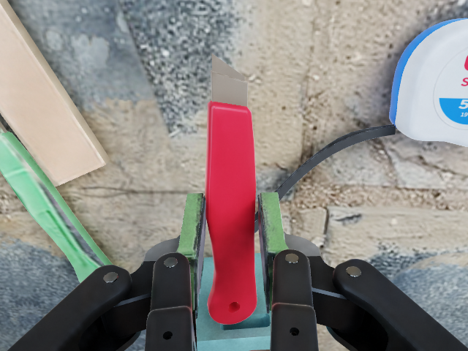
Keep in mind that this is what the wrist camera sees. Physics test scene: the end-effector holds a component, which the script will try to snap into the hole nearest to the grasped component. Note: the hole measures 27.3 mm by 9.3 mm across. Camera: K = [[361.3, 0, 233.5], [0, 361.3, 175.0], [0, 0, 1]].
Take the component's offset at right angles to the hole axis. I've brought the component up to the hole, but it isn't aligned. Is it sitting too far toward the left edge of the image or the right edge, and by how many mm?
The left edge, 6.6 mm
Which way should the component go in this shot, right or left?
It should go right.
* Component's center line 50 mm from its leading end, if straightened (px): (220, 244)
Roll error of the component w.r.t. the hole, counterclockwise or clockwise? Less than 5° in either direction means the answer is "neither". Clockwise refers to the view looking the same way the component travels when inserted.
Counterclockwise
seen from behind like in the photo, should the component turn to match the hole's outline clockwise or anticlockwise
clockwise
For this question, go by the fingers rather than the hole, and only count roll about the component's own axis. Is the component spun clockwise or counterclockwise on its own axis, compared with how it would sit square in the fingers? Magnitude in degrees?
Counterclockwise, 12.8°
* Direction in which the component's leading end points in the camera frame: [0.02, 0.87, 0.49]
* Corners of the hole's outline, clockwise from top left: (220, 316), (269, 313), (270, 326), (219, 330)
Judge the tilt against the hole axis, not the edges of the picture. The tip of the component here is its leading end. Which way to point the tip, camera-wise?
Toward the camera.
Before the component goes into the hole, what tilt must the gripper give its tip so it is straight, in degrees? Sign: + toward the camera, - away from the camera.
+3.9°
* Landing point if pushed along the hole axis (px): (233, 323)
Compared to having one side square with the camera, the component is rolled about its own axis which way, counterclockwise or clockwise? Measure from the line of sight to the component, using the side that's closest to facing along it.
Counterclockwise
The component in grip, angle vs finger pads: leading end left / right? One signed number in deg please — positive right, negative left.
-0.4
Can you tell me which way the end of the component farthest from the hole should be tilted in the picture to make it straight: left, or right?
Left
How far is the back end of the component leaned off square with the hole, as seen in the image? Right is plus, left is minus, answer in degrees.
5.0°
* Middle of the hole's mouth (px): (245, 321)
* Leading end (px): (232, 319)
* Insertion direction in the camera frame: [0.11, 0.89, 0.43]
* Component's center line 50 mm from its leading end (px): (230, 248)
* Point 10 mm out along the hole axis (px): (243, 308)
